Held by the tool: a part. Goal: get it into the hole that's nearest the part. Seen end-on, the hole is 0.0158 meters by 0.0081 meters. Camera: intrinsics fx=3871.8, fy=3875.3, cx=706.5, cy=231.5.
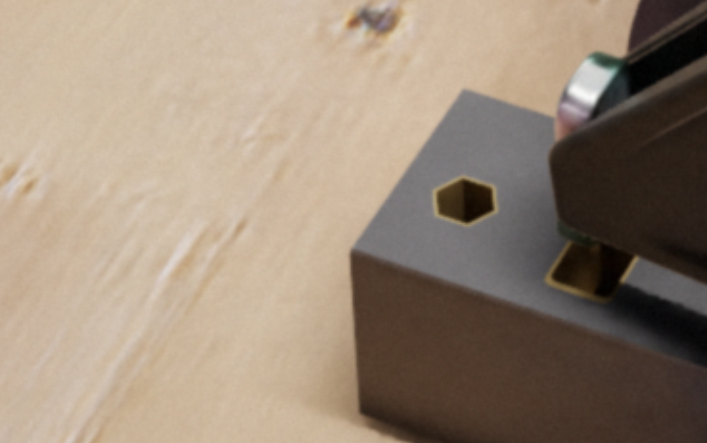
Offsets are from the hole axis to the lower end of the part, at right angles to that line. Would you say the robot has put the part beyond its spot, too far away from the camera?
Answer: Yes

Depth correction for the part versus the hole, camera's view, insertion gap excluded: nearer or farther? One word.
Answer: nearer

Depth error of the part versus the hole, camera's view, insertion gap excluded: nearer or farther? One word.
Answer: farther

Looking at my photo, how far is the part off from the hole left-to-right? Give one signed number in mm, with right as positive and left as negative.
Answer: -1.3 mm
